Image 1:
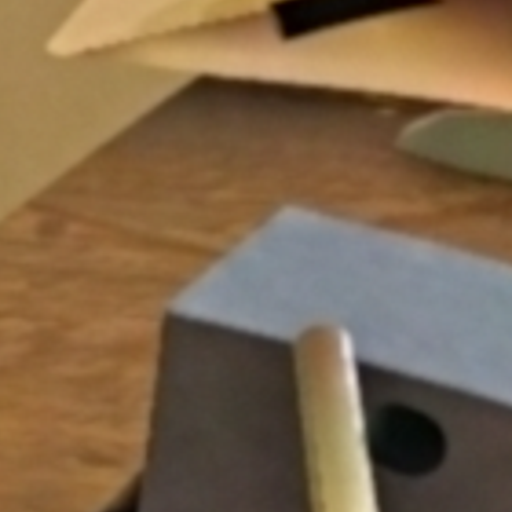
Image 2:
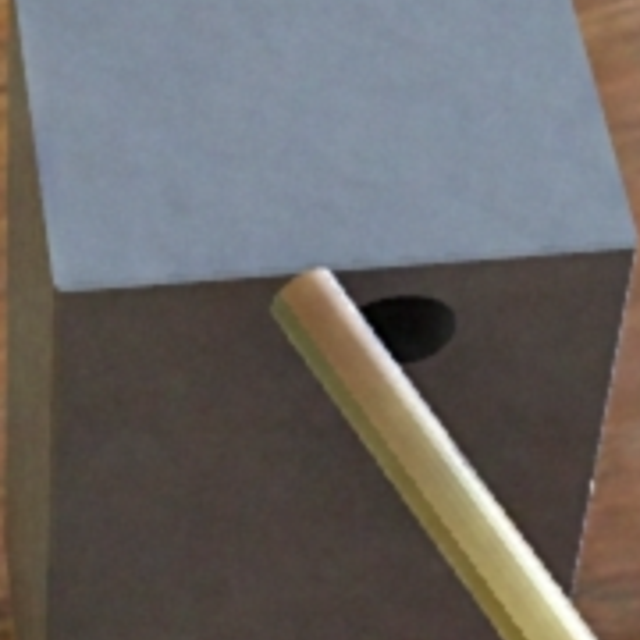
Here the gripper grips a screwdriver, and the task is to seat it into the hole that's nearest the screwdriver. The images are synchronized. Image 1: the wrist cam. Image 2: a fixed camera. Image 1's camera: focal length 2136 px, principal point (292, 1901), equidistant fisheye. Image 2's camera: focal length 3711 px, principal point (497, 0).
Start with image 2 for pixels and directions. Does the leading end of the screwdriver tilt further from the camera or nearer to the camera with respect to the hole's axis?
nearer

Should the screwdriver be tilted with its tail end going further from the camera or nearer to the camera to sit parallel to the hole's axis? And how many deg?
12° nearer

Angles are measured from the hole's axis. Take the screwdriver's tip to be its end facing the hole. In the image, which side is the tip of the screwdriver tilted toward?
Left

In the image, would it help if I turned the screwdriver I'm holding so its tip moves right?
Yes

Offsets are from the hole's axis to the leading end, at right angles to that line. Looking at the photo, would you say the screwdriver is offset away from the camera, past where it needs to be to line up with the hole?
No

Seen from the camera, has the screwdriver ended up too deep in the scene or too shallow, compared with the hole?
Too shallow
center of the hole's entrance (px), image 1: (403, 440)
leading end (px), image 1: (322, 342)
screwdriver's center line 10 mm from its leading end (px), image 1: (324, 406)
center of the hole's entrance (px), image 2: (398, 330)
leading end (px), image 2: (298, 288)
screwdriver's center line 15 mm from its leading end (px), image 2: (416, 471)
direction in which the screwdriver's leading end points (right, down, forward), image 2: [-0.51, -0.72, 0.47]
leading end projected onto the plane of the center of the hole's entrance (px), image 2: (291, 251)
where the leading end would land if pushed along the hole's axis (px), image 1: (334, 330)

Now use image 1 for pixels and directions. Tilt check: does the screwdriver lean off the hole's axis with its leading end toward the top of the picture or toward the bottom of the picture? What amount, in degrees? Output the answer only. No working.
11° up
